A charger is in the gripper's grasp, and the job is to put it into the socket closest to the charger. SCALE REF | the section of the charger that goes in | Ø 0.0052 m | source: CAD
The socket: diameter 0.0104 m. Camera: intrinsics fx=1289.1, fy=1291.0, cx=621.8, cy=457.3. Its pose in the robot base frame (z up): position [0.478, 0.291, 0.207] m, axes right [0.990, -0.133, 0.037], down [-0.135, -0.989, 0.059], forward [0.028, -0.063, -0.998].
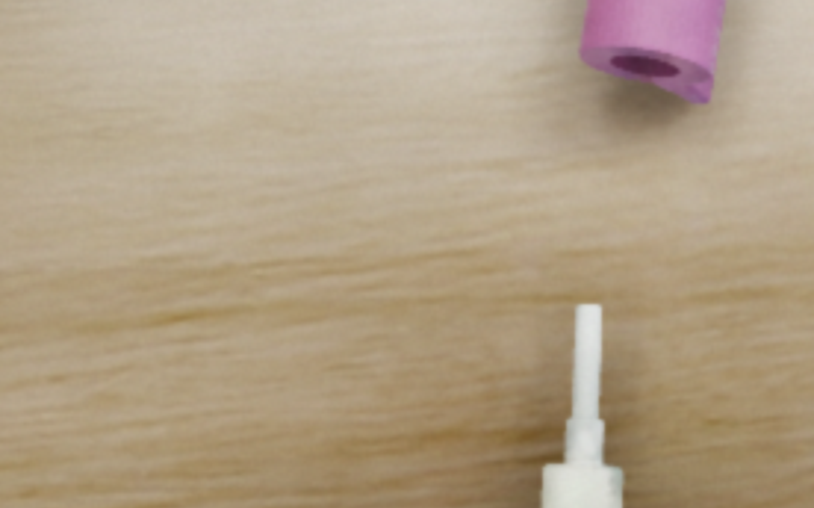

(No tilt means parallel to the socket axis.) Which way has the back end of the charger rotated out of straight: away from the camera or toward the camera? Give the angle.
Toward the camera, 15°
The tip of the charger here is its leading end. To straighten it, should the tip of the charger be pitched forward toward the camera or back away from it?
The tip should be pitched forward toward the camera.
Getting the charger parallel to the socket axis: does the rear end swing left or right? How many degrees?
Left, 6°
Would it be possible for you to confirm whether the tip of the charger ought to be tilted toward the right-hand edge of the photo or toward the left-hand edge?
It ought to be tilted toward the right-hand edge.
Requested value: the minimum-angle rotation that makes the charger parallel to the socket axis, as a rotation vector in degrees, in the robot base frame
[15, -4, -6]
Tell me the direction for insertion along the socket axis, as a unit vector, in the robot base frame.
[0.28, 0.96, 0.00]
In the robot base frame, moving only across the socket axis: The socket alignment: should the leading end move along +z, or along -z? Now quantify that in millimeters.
-z, 2.3 mm
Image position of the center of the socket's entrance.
[645, 66]
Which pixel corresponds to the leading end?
[589, 308]
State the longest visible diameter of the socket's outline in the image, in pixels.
72 px
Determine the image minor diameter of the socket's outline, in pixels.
18 px
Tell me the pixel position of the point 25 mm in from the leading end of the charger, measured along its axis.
[582, 479]
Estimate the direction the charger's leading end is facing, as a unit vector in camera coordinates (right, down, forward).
[0.03, -0.98, 0.20]
